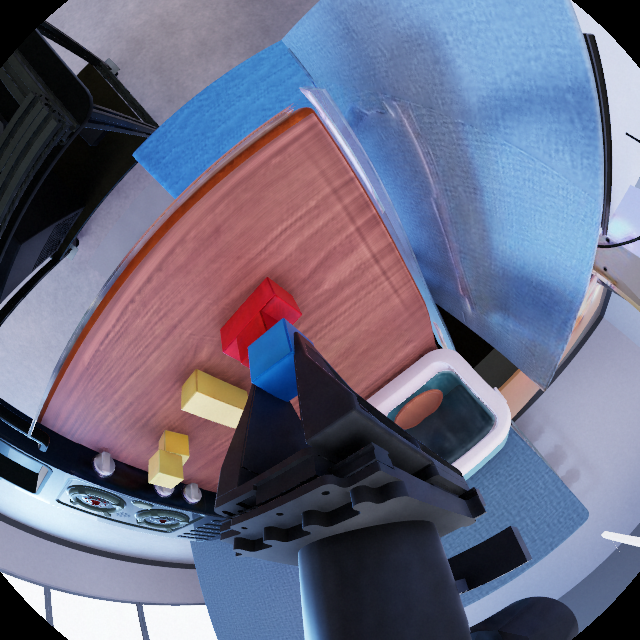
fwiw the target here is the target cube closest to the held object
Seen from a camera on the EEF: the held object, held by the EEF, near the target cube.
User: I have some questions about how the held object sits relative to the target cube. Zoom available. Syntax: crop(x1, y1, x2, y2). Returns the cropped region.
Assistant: crop(200, 230, 380, 410)
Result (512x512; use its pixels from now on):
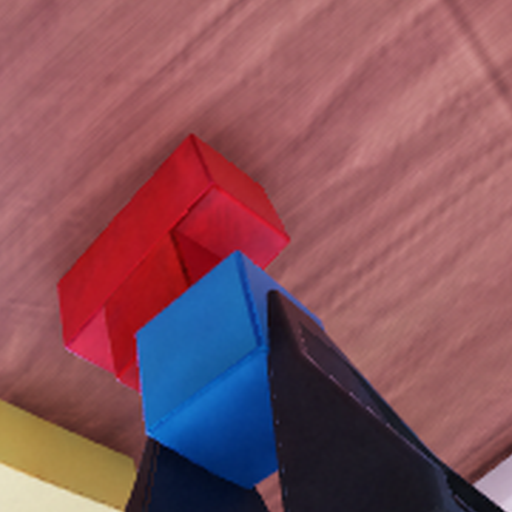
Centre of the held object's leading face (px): (229, 325)
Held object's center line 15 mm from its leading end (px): (240, 374)
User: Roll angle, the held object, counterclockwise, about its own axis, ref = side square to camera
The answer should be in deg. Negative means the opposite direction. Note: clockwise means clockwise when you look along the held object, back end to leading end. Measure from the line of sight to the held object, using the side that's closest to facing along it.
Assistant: 32.2
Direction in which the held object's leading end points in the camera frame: [-0.25, -0.58, 0.77]
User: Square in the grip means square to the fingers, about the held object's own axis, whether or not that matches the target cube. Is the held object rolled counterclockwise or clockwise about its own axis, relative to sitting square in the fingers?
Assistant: Clockwise
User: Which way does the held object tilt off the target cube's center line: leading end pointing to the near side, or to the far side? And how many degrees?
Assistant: Near side, 1.0°
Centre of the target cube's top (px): (202, 365)
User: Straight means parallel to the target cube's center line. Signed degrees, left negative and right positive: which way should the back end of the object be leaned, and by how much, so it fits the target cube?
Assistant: +5.3°
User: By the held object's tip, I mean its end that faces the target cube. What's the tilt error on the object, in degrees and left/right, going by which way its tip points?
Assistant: 5.3° right
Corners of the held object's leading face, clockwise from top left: (132, 331), (237, 246), (322, 319), (222, 393)
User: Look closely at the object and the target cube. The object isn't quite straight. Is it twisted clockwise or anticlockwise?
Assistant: clockwise
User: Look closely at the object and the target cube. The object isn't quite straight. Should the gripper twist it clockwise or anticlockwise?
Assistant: anticlockwise
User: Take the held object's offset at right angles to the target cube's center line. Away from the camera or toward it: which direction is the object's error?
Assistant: Toward the camera.
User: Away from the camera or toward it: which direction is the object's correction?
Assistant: Away from the camera.
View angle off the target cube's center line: 42.7°
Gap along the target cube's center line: 7 mm
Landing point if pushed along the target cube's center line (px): (222, 307)
